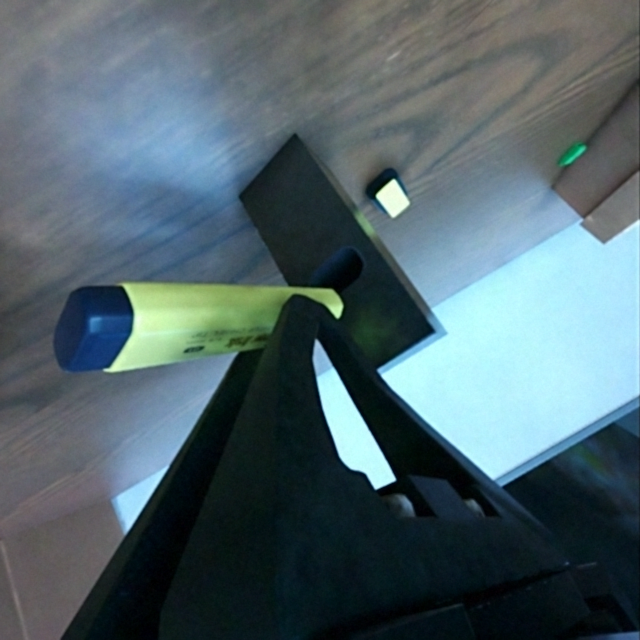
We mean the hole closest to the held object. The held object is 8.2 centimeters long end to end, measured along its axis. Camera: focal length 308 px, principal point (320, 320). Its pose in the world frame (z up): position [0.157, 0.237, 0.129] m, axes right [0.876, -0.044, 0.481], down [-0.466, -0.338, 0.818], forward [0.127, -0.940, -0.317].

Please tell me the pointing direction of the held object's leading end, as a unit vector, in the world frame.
[0.62, -0.78, -0.04]
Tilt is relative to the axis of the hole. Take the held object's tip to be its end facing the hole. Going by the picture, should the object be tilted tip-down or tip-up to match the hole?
tip-down
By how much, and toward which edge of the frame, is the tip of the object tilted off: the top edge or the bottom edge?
7° toward the top edge
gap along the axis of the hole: 11.5 mm
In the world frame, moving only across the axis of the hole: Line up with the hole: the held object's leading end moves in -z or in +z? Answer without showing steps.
-z
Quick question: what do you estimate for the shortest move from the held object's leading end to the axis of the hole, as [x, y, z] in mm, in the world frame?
[10.2, 6.0, -13.8]
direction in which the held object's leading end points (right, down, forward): [0.56, -0.05, 0.83]
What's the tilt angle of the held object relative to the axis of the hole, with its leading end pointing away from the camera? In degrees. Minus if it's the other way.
-3
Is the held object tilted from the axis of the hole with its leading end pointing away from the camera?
no
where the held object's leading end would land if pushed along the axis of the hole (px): (331, 316)
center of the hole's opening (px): (335, 275)
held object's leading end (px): (318, 314)
